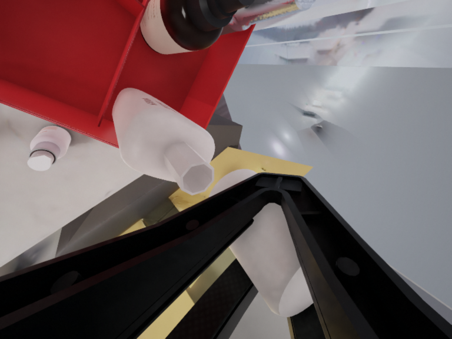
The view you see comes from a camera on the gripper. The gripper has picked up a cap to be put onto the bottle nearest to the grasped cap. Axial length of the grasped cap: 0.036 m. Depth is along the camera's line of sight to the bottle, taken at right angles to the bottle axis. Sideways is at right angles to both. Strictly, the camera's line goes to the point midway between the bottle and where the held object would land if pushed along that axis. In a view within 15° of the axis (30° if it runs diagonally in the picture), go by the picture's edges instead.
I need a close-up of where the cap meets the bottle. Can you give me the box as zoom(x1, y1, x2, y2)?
zoom(120, 80, 360, 320)
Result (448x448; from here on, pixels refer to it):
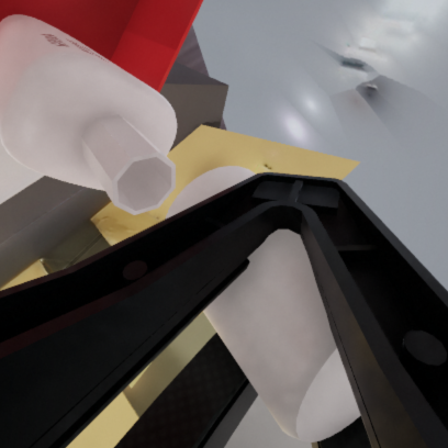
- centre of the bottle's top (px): [146, 184]
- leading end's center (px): [218, 222]
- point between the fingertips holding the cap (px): [303, 254]
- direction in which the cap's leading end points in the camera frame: [-0.46, -0.37, 0.81]
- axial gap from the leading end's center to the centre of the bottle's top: 30.8 mm
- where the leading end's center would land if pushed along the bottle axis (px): [157, 160]
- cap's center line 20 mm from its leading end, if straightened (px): [286, 290]

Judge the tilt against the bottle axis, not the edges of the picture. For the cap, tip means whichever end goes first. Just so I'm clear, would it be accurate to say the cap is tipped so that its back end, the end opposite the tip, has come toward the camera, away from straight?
Yes

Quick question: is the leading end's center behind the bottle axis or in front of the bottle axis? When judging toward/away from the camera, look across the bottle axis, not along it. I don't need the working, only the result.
in front

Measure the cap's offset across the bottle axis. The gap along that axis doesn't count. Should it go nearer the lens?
No
